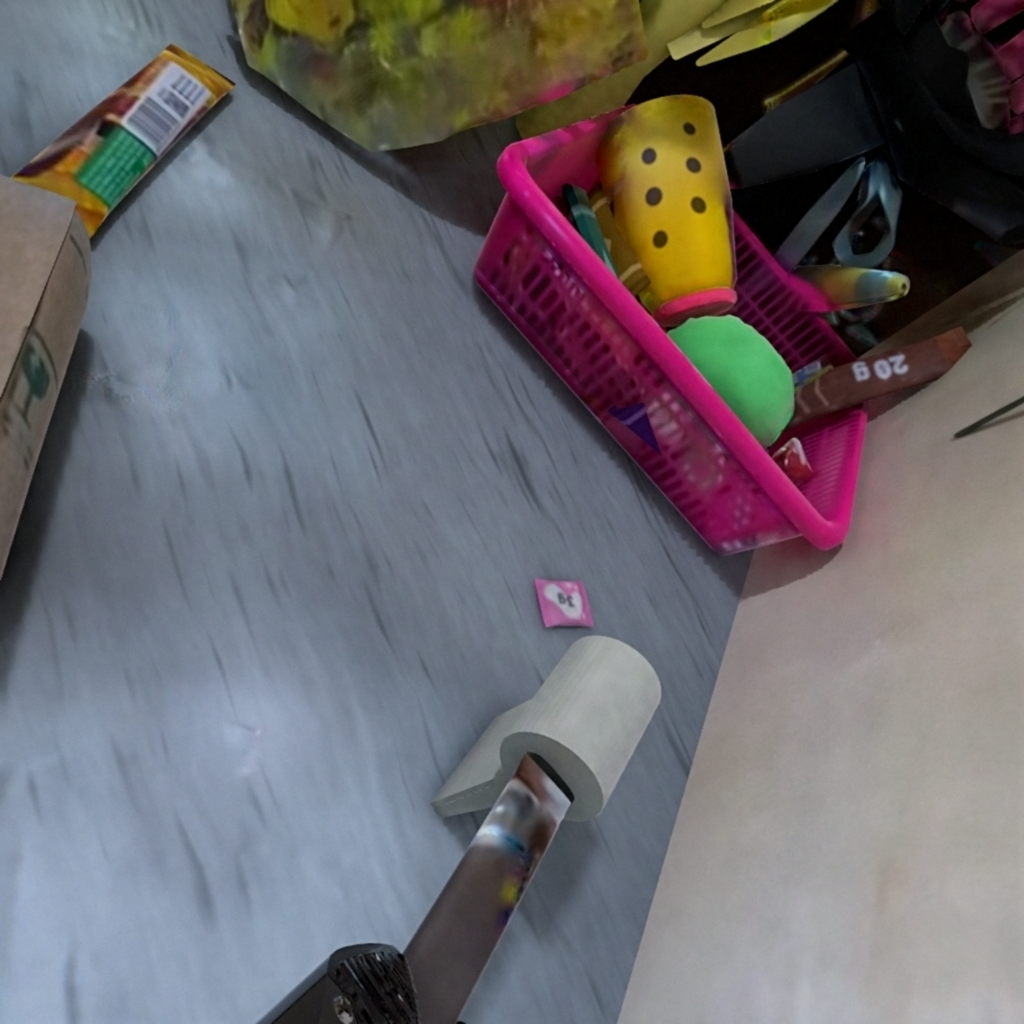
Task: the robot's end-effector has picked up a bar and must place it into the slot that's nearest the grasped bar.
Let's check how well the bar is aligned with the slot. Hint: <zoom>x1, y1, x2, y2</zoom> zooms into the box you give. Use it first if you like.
<zoom>290, 624, 690, 1024</zoom>
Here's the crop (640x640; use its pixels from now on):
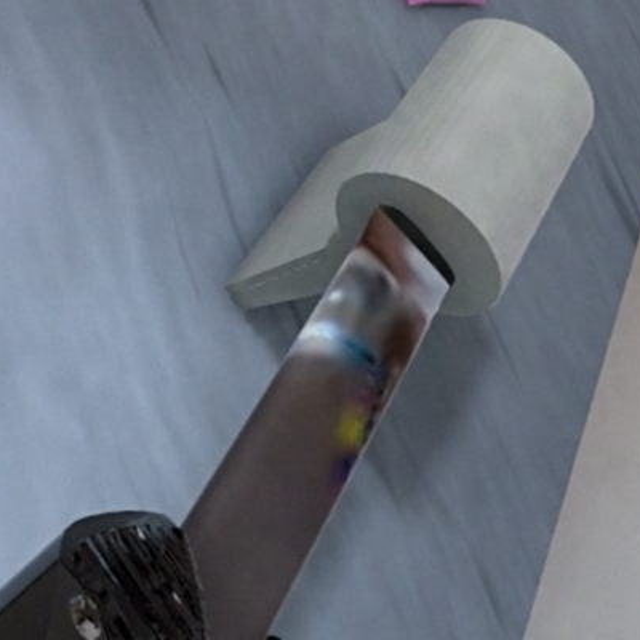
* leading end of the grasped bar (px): (413, 246)
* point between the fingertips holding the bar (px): (203, 601)
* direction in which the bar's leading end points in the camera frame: [0.47, -0.48, 0.74]
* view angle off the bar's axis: 57°
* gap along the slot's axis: 3 mm
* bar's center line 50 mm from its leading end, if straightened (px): (276, 464)
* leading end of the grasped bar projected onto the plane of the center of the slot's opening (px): (421, 234)
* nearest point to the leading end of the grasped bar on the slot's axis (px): (408, 257)

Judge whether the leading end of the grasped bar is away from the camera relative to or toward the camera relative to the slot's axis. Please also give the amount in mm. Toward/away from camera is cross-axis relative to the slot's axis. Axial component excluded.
toward, 4 mm

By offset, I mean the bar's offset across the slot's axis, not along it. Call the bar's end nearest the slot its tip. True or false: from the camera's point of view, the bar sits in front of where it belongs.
True
